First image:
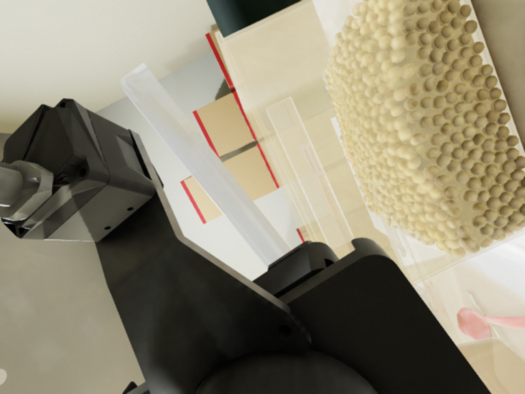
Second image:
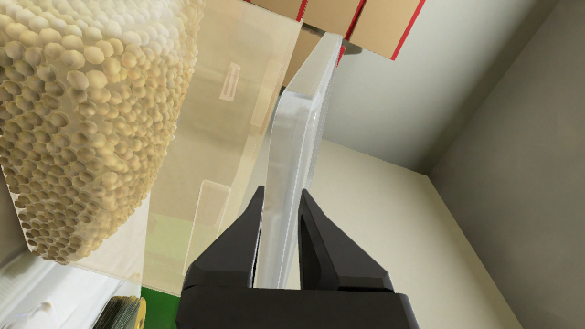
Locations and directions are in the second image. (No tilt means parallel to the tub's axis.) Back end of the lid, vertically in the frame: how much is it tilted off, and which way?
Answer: 6°, up
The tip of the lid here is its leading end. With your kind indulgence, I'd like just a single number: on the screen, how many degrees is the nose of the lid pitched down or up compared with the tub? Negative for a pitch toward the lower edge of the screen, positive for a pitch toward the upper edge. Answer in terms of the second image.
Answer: -6°
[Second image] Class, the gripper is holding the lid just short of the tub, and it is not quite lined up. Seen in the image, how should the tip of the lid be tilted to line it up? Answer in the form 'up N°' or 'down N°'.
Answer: up 6°
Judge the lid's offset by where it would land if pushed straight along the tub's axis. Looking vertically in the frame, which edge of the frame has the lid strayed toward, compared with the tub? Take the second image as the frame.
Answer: The bottom edge
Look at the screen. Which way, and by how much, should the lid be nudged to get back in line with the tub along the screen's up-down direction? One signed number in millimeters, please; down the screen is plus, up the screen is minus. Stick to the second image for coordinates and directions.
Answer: -2.8 mm
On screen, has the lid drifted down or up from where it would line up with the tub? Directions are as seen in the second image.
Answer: Down
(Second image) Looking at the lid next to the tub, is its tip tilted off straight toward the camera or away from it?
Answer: Its tip is tilted off away from the camera.
